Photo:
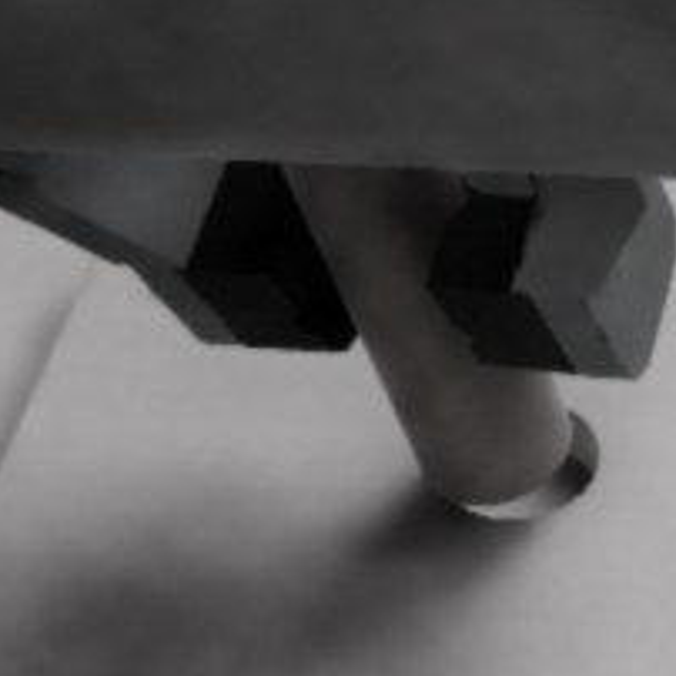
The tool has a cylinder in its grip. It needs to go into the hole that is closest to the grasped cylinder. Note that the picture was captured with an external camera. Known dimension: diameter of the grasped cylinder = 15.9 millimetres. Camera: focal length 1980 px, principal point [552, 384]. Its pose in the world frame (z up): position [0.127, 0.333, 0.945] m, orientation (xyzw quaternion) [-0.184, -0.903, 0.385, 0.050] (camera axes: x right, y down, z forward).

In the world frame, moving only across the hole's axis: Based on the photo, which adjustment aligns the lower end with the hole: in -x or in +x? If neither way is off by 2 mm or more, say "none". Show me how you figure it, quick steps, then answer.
Move right ≈ 1.9 mm, along [-0.96, 0.29, 0.00]
Move away from the camera ≈ 3.8 mm, along [-0.29, -0.96, 0.00]
x: 1.9 × -0.96 + 3.8 × -0.29 = -2.9 mm
Final answer: -x
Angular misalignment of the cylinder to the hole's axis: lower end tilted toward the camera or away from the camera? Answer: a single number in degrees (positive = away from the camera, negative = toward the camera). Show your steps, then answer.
If it were straight, the cylinder would be seen about 44° from end-on
It's seen about 43° from end-on
Its rear end leans 44 - 43 = 1° toward the camera, so its lower end points away from the camera
Final answer: 1
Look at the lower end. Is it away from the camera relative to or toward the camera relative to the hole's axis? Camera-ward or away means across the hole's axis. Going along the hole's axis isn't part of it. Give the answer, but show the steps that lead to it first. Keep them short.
Lower end at [497, 447], hole at [516, 456]
Gap along the axis ≈ 5.6 mm
Pushed straight in, it lands at [501, 484]
Its miss has a component of 26.8 px toward the camera
Scale that way ≈ 6.97 px/mm
Offset = 26.8 / 6.97 = 3.8 mm
Final answer: Toward
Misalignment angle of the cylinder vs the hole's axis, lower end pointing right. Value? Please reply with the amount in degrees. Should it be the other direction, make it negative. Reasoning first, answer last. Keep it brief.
Lower end at [497, 447]
30 mm back along its center line: [411, 238]
If it were straight, that would be at [474, 220]
The difference has a component of 64.4 px left
At about 10.98 px/mm, that's 64.4 / 10.98 = 5.9 mm
Its rear end leans asin(5.9 / 30) = 11° that way, so its lower end points right
Final answer: 11
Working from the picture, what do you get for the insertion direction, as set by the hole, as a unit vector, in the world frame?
[0.00, 0.00, -1.00]
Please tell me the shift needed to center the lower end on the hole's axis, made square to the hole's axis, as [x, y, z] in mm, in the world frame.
[-2.9, -3.1, 0.0]
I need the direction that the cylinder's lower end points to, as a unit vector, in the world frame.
[-0.20, 0.03, -0.98]
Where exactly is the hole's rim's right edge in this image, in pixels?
[598, 448]
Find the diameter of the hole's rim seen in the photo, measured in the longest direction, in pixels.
164 px
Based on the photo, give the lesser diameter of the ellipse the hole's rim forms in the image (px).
118 px
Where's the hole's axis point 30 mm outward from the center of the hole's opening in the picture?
[495, 238]
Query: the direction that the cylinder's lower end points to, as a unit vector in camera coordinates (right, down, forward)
[0.24, 0.66, 0.71]
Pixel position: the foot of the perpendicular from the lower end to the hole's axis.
[512, 419]
